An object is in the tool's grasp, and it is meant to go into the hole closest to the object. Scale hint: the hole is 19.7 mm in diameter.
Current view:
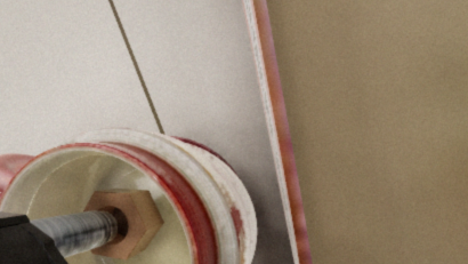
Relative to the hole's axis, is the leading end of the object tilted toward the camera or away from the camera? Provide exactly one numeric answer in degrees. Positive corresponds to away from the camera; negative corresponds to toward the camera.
-2
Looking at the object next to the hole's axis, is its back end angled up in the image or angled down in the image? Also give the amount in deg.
Up, 2 deg
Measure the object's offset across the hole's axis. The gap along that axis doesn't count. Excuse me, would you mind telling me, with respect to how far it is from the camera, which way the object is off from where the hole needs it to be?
Too far from the camera
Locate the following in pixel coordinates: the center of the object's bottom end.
[104, 226]
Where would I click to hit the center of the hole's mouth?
[109, 225]
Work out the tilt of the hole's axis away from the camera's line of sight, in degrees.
27 deg
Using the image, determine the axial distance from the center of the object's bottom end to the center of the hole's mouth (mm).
0.9 mm
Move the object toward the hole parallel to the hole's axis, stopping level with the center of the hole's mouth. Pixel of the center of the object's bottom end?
[105, 226]
